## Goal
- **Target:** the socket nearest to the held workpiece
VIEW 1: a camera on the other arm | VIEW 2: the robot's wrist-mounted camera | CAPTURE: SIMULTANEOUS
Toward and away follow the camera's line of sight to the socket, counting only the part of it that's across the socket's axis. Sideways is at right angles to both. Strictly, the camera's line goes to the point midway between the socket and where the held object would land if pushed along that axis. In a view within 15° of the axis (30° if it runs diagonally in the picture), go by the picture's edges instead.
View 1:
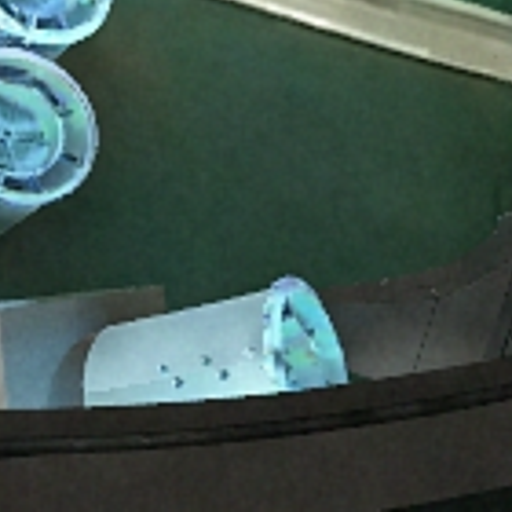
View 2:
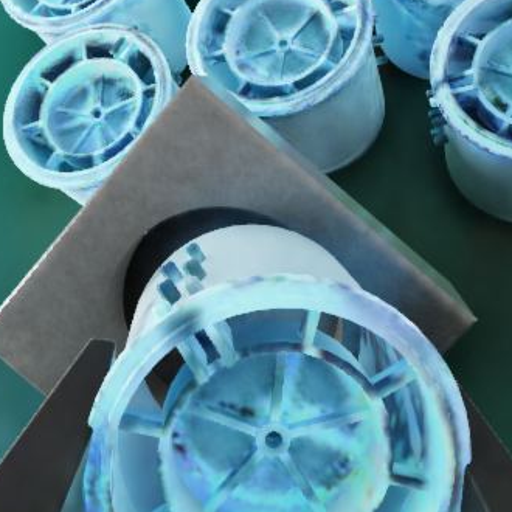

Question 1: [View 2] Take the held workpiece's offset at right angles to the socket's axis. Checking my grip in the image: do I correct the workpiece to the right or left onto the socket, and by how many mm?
Left, 7.0 mm

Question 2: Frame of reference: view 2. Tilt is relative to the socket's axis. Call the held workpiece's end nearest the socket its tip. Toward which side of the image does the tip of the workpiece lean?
Left

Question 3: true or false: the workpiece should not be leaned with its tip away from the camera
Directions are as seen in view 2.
true

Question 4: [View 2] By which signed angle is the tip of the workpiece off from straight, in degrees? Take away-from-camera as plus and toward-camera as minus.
+3°

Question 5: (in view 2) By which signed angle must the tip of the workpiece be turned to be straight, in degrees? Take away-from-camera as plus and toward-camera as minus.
-3°
